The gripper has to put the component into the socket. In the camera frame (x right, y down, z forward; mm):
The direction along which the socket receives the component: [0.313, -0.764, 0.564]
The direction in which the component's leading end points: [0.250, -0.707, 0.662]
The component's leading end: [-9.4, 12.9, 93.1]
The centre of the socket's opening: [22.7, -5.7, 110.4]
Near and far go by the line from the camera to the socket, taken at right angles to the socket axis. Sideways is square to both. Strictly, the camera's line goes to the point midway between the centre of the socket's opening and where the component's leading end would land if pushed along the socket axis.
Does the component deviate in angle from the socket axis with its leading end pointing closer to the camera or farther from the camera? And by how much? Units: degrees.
6.9° farther

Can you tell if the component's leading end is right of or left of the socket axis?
left

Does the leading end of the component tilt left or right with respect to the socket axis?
left
